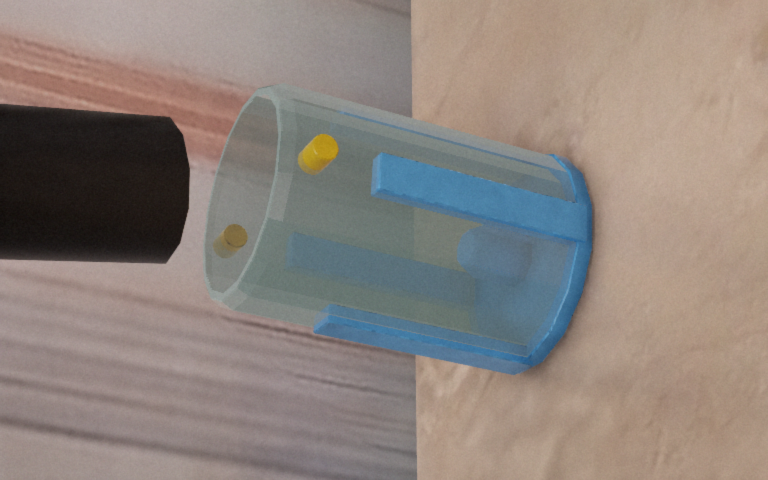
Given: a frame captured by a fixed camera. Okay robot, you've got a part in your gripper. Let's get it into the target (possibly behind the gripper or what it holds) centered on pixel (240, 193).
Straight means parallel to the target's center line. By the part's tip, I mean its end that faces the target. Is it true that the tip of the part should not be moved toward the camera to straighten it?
No
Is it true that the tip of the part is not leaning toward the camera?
Yes
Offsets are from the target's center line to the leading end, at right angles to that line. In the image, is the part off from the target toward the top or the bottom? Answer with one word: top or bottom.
bottom
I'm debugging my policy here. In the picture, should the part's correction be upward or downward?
Upward
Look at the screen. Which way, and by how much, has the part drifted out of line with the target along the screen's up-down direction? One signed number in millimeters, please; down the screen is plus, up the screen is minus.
+4 mm
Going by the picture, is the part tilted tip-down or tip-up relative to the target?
tip-up
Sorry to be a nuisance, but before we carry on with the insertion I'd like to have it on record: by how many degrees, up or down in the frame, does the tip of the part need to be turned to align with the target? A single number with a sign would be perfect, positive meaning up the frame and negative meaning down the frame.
-10°
